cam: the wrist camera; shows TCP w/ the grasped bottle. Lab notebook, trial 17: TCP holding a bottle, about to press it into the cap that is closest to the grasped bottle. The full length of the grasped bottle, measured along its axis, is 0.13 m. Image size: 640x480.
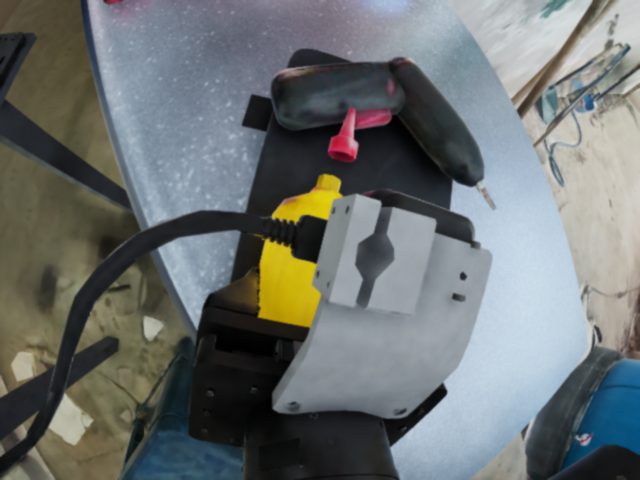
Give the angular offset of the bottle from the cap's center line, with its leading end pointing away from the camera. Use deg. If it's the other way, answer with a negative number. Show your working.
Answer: If it were straight, the bottle would be seen about 75° from end-on
It's seen about 67° from end-on
Its tail end leans 75 - 67 = 8° nearer to the camera, so its leading end points further from the camera
=> 8
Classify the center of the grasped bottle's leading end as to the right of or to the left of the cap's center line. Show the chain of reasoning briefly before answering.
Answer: Leading end at [329, 179], cap at [341, 156]
Gap along the axis ≈ 19.3 mm
Pushed straight in, it lands at [337, 153]
Its miss has a component of 5.0 px to the left
Scale that way ≈ 1.46 px/mm
Offset = 5.0 / 1.46 = 3.4 mm
=> left
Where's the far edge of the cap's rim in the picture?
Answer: [340, 160]
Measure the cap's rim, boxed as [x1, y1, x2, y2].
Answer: [329, 151, 353, 161]
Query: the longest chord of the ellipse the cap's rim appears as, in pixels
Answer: 24 px
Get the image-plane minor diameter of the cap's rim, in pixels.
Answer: 8 px
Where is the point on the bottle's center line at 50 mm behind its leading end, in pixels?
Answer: [311, 251]
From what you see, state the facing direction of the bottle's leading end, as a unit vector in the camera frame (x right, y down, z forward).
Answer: [0.24, -0.95, 0.20]
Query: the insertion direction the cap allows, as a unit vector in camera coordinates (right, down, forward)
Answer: [0.25, -0.97, 0.06]
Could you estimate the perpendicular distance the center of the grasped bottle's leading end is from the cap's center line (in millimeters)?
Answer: 5.4 mm
